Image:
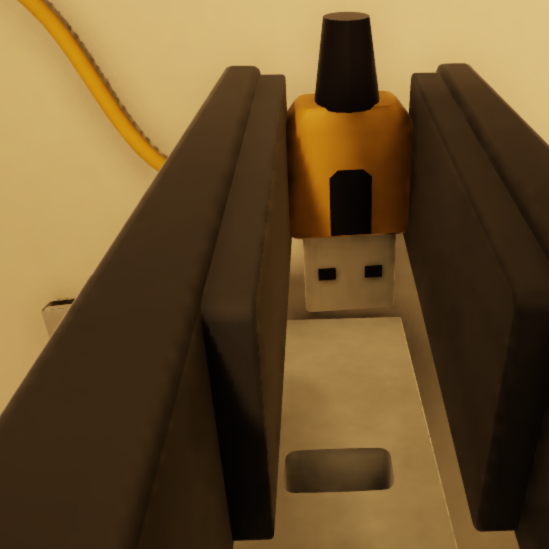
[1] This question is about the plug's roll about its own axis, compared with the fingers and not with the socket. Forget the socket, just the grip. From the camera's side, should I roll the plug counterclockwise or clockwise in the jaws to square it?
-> clockwise
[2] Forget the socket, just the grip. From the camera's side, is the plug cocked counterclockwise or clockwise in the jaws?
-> counterclockwise
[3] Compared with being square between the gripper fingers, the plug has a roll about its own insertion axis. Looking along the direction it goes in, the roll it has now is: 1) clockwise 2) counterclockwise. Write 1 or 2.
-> 2
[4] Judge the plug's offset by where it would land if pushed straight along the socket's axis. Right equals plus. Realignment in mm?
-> -2.0 mm
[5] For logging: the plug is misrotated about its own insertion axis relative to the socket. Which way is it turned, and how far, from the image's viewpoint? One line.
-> counterclockwise 3 degrees
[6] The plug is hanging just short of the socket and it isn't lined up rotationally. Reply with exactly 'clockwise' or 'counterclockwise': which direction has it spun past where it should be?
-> counterclockwise
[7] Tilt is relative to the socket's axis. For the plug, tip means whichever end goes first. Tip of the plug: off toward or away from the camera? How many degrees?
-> Away, 9°
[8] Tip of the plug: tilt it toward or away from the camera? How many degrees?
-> Toward, 9°
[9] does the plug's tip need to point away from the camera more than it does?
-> no
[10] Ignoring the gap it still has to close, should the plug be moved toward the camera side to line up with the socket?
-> No
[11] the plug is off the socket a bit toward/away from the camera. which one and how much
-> toward, 4.4 mm
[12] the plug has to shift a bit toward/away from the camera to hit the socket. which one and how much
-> away, 4.4 mm
